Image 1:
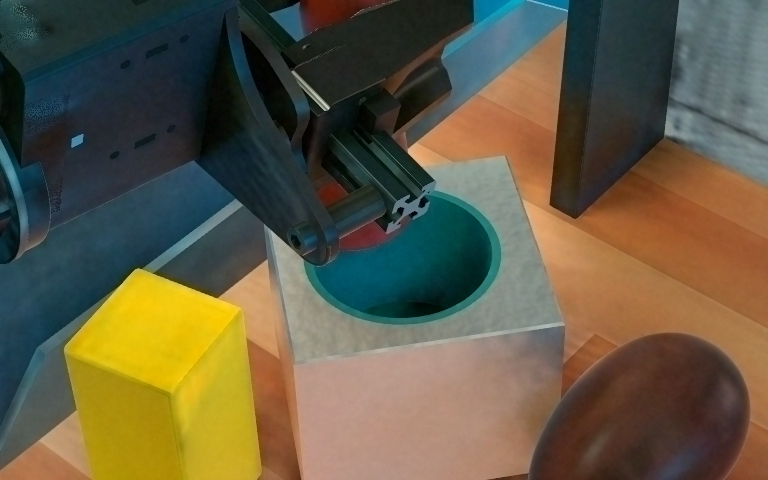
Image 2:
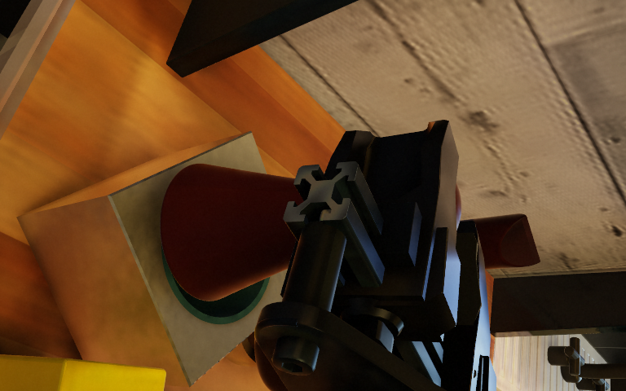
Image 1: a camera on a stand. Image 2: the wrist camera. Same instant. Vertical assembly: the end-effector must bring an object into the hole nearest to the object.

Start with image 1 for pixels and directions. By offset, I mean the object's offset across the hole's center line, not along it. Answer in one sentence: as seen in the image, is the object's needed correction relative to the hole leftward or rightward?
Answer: Its needed correction is rightward.

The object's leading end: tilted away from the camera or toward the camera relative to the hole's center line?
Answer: Away

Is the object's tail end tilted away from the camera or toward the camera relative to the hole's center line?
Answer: Toward

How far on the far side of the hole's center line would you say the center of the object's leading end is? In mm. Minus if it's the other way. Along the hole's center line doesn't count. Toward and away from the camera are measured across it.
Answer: 8.8

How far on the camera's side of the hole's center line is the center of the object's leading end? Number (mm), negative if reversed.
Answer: -8.8

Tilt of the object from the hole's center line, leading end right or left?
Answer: Left

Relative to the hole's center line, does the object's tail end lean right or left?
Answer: Right
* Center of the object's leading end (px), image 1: (333, 193)
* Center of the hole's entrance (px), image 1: (402, 253)
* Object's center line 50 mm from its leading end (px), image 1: (367, 31)
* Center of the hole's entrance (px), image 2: (222, 248)
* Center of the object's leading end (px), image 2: (205, 231)
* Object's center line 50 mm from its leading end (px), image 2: (369, 210)
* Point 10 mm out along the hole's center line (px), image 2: (244, 245)
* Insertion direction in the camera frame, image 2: [-0.78, 0.14, 0.61]
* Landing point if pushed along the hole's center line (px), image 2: (177, 235)
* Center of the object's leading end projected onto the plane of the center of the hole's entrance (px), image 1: (335, 230)

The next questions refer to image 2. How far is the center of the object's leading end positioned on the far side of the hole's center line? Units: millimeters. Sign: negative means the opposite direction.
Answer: -17.1
